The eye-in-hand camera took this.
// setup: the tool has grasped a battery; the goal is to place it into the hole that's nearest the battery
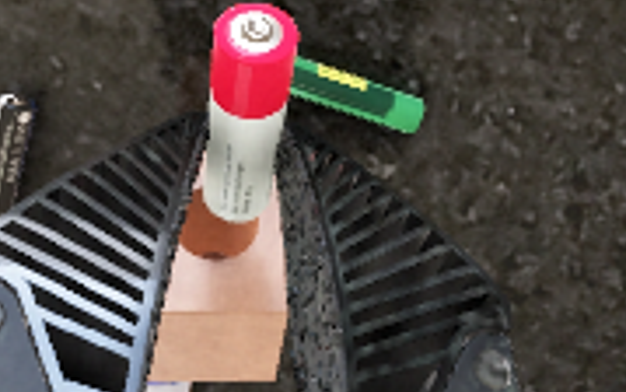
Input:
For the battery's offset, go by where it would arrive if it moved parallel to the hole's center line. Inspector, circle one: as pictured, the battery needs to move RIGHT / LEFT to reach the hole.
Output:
Left
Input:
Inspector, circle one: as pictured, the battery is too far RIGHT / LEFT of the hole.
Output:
Right
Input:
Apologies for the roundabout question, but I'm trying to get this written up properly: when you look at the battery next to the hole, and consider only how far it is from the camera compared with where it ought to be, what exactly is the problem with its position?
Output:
It's too close to the camera
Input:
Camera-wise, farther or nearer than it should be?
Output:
Nearer
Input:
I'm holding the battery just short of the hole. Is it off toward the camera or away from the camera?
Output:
It's off toward the camera.
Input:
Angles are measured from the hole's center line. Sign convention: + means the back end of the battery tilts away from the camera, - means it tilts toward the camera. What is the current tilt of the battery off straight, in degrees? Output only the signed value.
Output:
-2
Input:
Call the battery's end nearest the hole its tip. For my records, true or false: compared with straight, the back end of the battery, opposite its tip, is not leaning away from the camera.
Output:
True
